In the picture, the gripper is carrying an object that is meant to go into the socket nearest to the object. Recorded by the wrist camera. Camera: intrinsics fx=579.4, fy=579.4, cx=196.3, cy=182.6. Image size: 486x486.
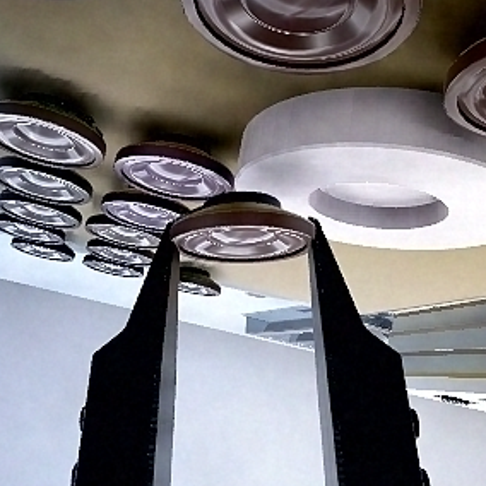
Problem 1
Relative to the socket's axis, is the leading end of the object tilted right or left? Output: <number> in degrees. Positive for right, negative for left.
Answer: -10
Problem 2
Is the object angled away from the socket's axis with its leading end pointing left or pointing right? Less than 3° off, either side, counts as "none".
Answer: left
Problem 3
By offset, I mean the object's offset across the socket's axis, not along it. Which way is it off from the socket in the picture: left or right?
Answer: Left
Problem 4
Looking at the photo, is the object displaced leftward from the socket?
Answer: Yes
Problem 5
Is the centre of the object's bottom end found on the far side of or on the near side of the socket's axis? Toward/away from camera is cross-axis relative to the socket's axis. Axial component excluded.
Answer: near side
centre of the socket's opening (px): (375, 207)
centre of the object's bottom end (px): (241, 202)
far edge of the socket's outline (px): (366, 227)
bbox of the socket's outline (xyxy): [307, 182, 449, 229]
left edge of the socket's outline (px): (307, 198)
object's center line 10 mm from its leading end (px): (242, 245)
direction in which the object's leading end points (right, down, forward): [0.01, -0.93, 0.36]
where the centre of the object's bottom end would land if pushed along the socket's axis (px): (246, 173)
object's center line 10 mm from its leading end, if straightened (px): (234, 244)
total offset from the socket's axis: 33.1 mm
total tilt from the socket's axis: 10°
